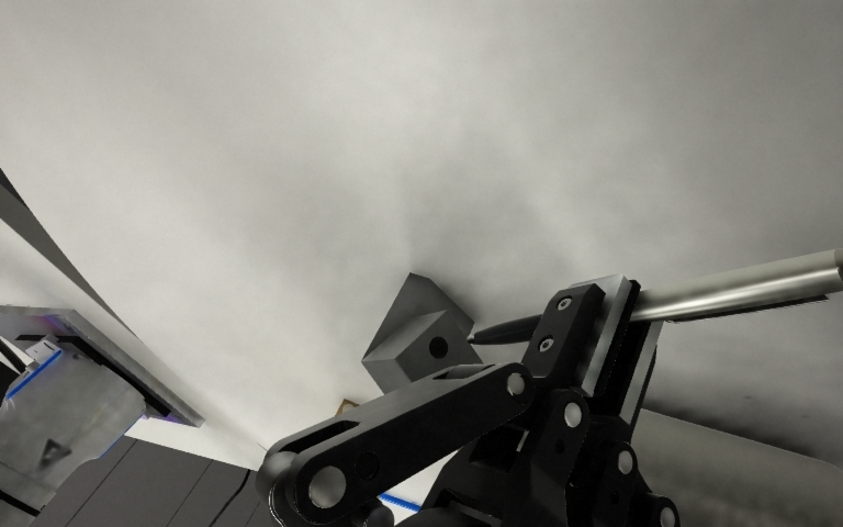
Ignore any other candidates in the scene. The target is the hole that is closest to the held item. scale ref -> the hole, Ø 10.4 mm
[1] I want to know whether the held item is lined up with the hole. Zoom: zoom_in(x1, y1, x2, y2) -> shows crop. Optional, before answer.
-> zoom_in(400, 250, 540, 390)
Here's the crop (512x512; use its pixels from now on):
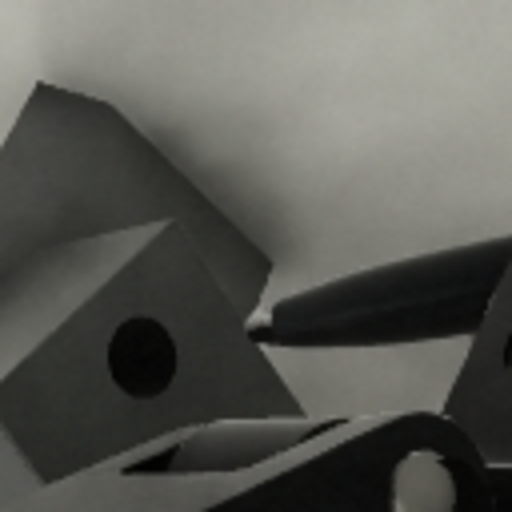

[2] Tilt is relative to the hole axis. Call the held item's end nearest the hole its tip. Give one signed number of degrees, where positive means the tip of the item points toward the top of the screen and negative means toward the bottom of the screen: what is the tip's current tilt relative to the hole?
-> -2

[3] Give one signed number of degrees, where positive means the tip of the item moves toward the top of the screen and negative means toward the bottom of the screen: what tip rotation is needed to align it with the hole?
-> 2
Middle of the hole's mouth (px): x=142, y=357
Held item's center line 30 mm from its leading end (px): x=434, y=295

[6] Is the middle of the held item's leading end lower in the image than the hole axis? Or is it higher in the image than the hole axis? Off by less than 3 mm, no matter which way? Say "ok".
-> ok

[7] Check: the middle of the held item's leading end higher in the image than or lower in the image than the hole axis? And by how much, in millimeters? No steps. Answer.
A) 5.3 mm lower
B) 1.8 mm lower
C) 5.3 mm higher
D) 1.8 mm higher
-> D
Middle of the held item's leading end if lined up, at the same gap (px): x=246, y=346
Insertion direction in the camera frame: [-0.50, 0.21, 0.84]
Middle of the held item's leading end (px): x=255, y=329

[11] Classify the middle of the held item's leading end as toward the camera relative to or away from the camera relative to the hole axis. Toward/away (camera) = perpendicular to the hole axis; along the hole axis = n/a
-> Away

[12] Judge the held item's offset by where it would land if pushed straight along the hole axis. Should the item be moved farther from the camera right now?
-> No
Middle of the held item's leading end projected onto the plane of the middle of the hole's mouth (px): x=151, y=342

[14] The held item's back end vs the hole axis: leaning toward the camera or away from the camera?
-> Away

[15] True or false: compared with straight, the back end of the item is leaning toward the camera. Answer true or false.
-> false
